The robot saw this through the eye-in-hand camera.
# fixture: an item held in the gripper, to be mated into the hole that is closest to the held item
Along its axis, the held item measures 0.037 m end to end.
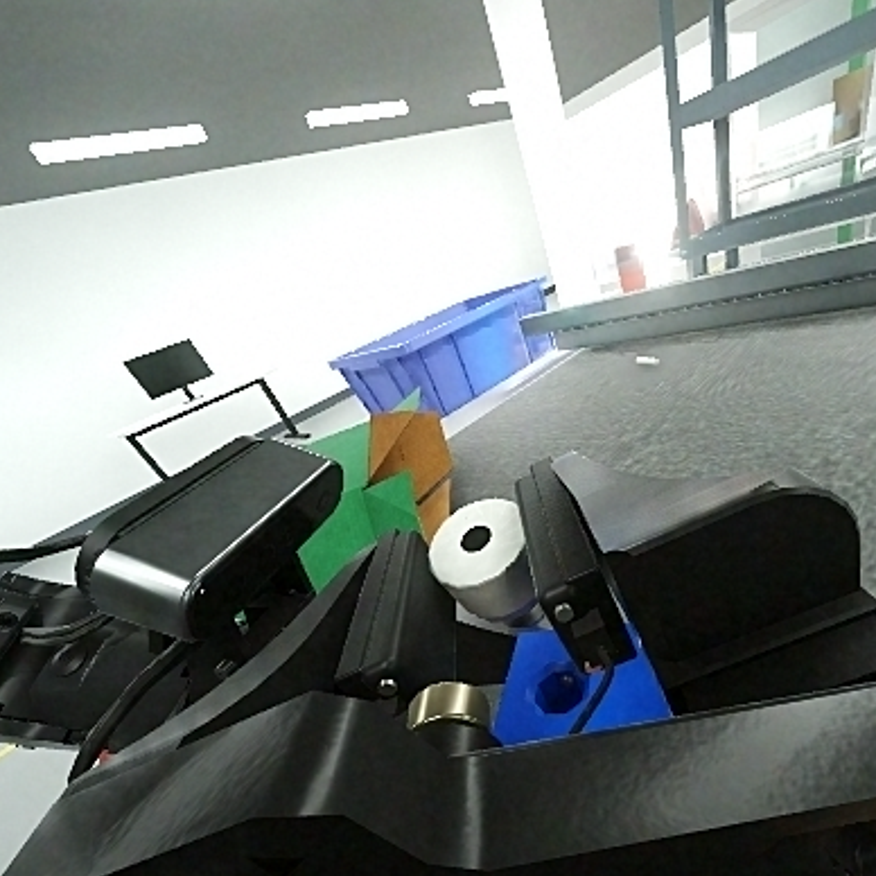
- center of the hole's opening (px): (557, 687)
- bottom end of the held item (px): (528, 612)
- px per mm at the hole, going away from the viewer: 2.3
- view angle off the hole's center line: 41 deg
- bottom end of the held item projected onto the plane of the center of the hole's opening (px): (559, 681)
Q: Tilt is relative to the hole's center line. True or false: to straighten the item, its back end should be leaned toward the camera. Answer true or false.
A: false
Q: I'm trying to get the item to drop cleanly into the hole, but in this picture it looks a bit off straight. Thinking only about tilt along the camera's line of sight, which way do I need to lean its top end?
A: Away from the camera
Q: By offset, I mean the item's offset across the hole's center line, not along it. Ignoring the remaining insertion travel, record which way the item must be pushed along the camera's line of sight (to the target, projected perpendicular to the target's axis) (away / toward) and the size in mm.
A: Toward, 2.2 mm
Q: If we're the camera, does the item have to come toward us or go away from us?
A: toward us
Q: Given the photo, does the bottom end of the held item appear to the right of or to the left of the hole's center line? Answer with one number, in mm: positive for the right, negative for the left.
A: +1.5
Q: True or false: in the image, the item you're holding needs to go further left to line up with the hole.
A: True
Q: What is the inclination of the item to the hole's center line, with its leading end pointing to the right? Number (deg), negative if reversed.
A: +7
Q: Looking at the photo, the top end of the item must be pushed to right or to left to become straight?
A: right
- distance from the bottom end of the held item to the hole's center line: 2.6 mm
